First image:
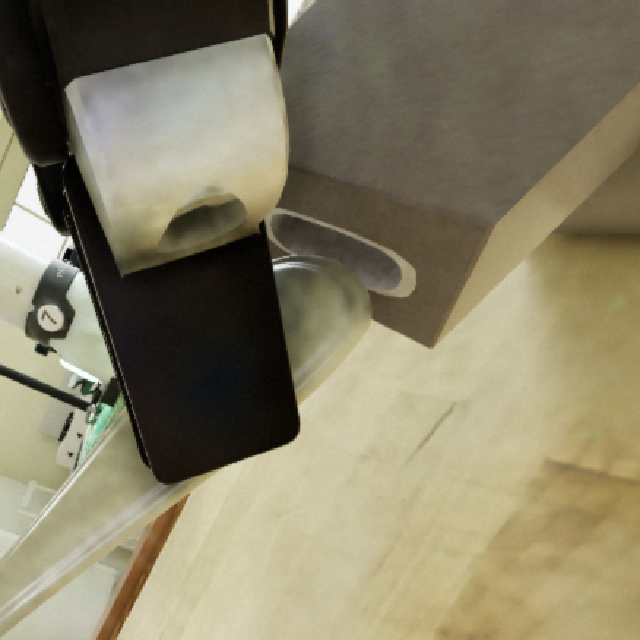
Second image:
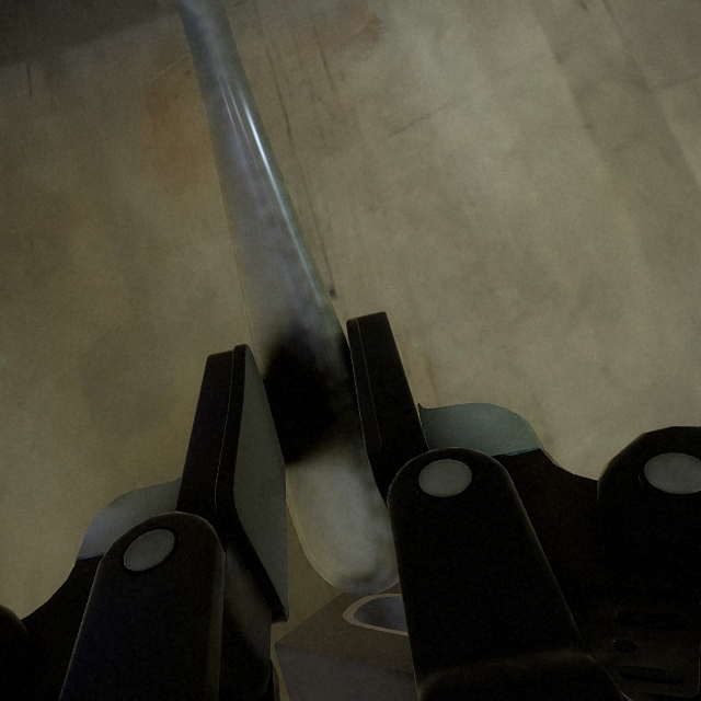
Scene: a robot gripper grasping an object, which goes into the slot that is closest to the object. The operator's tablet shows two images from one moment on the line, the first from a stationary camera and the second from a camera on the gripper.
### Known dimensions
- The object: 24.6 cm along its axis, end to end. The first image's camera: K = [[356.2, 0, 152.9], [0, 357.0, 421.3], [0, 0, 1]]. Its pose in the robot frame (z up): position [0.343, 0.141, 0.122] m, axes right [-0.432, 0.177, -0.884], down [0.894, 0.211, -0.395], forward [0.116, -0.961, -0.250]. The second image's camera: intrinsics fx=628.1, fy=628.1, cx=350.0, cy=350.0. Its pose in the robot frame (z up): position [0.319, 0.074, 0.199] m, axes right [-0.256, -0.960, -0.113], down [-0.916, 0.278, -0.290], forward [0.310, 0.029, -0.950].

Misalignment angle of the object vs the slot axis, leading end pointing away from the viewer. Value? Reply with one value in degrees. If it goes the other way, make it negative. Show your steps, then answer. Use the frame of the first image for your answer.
If it were straight, the object would be seen about 58° from end-on
It's seen about 58° from end-on
Its tail end leans 58 - 58 = 0°
Final answer: 0
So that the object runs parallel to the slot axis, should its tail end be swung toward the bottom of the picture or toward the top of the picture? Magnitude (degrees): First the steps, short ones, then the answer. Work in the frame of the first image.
Leading end at (336, 267)
50 mm back along its center line: (121, 484)
If it were straight, that would be at (119, 482)
The difference has a component of 2.3 px toward the bottom of the picture
At about 6.0 px/mm, that's 2.3 / 6.0 = 0.4 mm
Its tail end leans asin(0.4 / 50) = 0° that way
Final answer: 0°
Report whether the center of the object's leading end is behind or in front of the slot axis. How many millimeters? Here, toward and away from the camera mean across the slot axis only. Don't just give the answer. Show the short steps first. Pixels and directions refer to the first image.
The first image: leading end at (336, 267), slot at (328, 250)
The second image: leading end at (366, 591), slot at (422, 615)
Let g be the gap along the axis, d the offset away from the first image's camera, and s the offset downward in the first image
s ≈ 3.1 mm
In the first image it looks 1.0 mm out along the axis: 0.84 g + 0.55 d - 0.01 s = 1.0
In the second image it looks -7.6 mm across the axis (right is positive): 0.96 d - 0.27 s = -7.6
Solving: g = 5.8 mm, d = -7.0 mm
Final answer: In front, 7.0 mm
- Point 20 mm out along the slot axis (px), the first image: (250, 328)
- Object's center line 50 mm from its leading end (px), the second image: (279, 292)
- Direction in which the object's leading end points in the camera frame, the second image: [0.28, 0.96, 0.03]
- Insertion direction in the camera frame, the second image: [0.28, 0.96, 0.03]
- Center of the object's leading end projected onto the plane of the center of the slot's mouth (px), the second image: (376, 625)
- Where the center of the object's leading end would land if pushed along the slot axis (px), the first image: (361, 242)
